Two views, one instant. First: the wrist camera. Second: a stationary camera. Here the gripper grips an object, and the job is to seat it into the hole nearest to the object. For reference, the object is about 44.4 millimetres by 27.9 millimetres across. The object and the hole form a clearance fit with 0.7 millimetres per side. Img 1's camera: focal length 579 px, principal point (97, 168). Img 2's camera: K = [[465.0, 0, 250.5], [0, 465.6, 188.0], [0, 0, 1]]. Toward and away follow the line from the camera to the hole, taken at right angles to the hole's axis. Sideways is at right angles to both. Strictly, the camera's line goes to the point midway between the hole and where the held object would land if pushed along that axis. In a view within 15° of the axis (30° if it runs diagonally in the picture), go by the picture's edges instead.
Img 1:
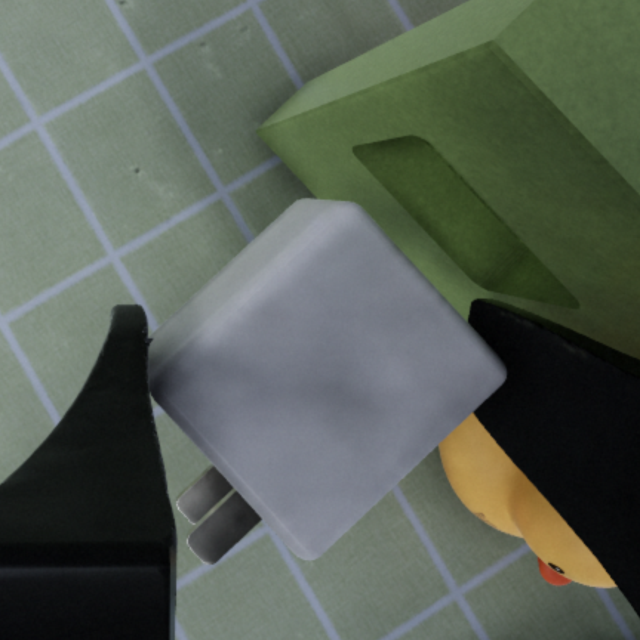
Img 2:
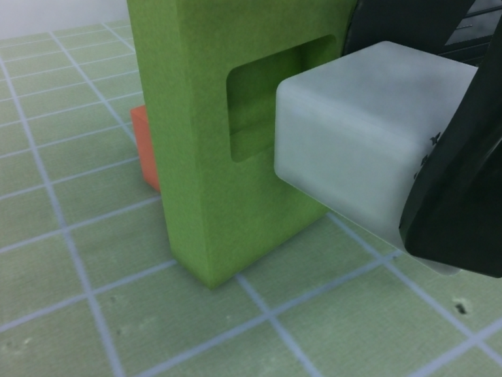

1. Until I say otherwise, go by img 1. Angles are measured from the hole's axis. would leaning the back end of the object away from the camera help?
no

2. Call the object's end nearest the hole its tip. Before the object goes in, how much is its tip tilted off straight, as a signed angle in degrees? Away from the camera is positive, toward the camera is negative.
-2°

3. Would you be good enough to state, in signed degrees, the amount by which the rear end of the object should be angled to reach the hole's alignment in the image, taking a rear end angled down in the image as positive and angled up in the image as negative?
+2°

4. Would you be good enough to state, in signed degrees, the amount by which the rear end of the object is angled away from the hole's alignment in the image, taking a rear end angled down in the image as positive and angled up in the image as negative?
-2°

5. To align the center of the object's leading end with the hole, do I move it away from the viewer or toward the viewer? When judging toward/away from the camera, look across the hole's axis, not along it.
Away
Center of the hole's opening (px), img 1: (453, 219)
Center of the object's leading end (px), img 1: (400, 272)
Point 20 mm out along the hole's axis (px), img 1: (387, 284)
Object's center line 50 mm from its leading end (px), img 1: (220, 439)
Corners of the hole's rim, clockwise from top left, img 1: (346, 147), (420, 133), (589, 312), (479, 288)
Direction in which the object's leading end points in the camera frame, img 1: [0.74, -0.67, 0.03]
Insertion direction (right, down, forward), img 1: [0.73, -0.68, 0.07]
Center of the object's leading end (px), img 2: (327, 104)
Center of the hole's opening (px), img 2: (285, 97)
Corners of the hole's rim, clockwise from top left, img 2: (224, 70), (337, 31), (331, 116), (231, 166)
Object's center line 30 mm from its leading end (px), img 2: (424, 146)
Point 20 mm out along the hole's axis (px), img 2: (337, 117)
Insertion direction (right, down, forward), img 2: [-0.67, -0.40, 0.62]
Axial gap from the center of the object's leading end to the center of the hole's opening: 17 mm
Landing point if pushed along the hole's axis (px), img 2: (281, 87)
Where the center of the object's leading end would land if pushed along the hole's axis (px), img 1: (458, 214)
